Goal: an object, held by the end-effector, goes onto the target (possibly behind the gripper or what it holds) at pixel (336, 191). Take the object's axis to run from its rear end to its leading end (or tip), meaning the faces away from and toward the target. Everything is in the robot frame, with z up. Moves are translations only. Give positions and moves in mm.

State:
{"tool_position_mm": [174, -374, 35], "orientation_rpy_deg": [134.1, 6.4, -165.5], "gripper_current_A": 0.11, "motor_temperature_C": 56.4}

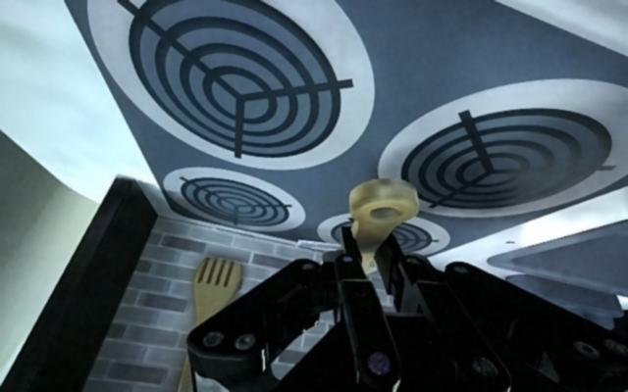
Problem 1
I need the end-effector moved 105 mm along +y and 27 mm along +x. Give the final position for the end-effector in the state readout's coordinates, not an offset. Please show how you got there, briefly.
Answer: Now at [174, -374, 35]
Move by [27, 105, 0]
x: 174 + 27 = 201
y: -374 + 105 = -269
z: 35 + 0 = 35
Final answer: [201, -269, 35]
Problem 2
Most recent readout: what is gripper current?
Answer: 0.11 A
